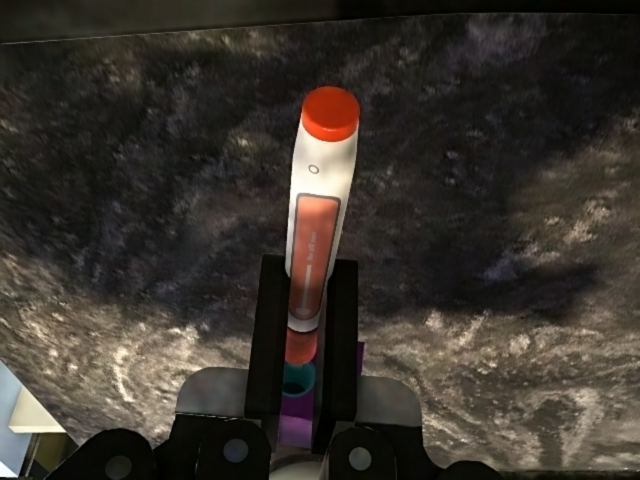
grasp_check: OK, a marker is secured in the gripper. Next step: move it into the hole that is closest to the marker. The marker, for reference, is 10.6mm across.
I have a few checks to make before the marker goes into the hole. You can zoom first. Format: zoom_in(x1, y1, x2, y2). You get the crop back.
zoom_in(240, 280, 380, 420)
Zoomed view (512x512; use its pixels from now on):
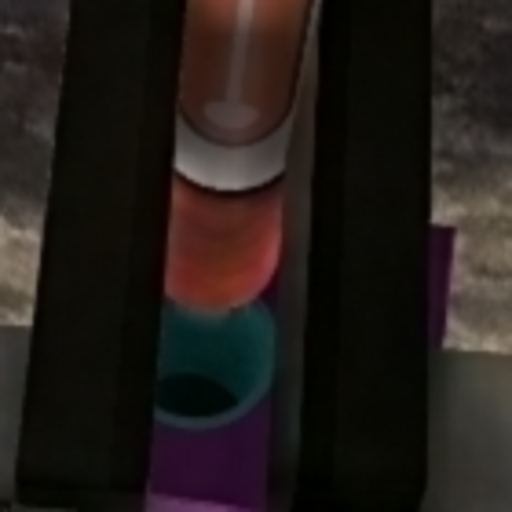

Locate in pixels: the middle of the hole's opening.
(196, 346)

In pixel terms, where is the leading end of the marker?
(211, 246)

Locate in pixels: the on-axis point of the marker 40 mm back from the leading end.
(244, 11)

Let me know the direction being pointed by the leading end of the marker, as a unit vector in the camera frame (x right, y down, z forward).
[-0.08, 0.49, 0.87]

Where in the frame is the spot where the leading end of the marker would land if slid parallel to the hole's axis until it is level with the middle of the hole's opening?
(201, 323)

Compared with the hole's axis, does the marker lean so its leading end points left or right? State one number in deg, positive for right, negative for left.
-0.3

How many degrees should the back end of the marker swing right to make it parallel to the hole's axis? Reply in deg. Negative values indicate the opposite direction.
-0.3

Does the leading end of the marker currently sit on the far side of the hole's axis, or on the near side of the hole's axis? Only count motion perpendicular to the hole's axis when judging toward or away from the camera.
far side

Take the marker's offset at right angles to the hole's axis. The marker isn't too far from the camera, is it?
Yes, it is.
